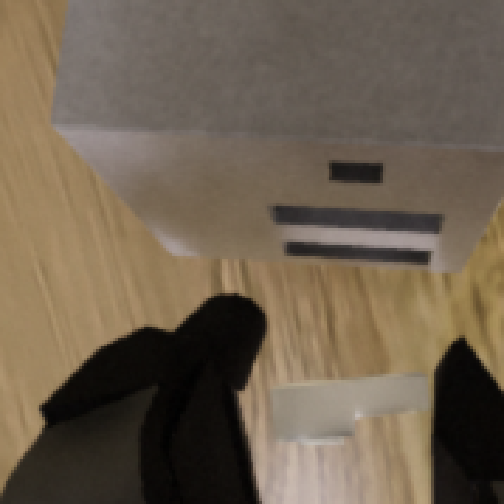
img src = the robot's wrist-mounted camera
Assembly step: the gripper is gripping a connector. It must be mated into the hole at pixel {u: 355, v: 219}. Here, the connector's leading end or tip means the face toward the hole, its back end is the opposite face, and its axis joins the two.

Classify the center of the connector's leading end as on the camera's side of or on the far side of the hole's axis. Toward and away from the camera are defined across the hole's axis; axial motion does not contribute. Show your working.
Leading end at (348, 379), hole at (355, 219)
Gap along the axis ≈ 23.3 mm
Pushed straight in, it lands at (357, 246)
Its miss has a component of 26.3 px away from the camera
Scale that way ≈ 1.72 px/mm
Offset = 26.3 / 1.72 = 15.3 mm
Final answer: far side

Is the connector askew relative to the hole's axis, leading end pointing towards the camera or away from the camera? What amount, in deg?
towards, 9 degrees

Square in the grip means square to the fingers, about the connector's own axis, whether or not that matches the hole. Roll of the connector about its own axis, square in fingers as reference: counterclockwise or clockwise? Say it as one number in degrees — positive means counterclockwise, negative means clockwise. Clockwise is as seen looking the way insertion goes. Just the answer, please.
-1
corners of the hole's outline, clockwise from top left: (266, 204), (446, 214), (439, 233), (273, 223)
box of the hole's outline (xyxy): [266, 204, 446, 233]
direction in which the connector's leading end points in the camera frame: [-0.09, -1.00, 0.02]
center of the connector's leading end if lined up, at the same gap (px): (345, 369)
